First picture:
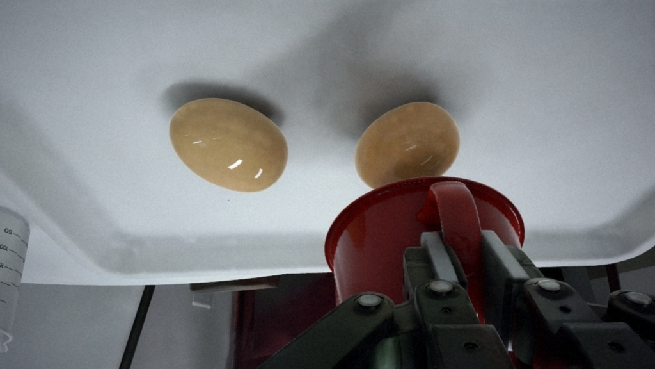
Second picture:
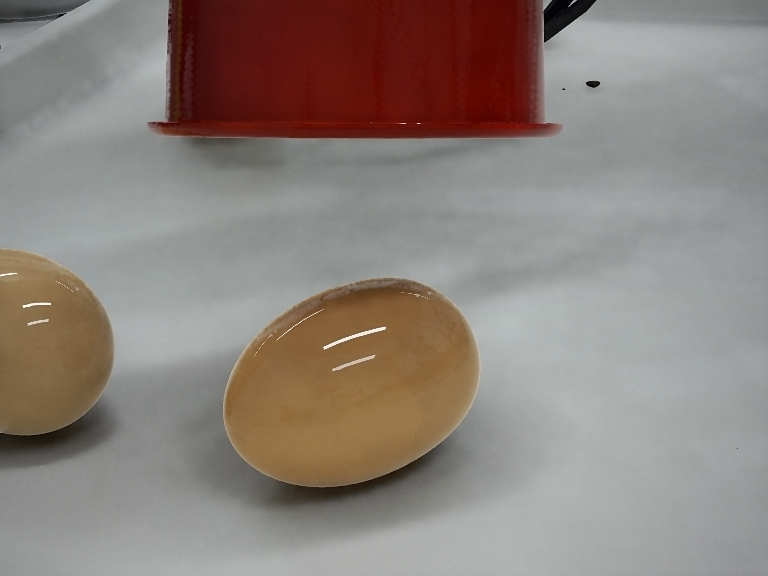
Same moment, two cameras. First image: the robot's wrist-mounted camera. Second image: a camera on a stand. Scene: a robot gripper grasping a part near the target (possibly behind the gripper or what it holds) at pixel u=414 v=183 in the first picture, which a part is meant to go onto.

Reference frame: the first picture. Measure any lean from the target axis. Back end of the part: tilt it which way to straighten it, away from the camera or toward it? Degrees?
Away from the camera, 16°
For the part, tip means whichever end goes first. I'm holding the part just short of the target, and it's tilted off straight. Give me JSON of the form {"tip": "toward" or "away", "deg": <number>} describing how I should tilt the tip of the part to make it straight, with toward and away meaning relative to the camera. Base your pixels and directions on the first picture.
{"tip": "toward", "deg": 16}
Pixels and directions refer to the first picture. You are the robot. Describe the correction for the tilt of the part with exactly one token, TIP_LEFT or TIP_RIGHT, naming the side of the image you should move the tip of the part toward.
TIP_RIGHT
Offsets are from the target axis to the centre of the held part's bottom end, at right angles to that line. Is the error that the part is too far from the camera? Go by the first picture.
No
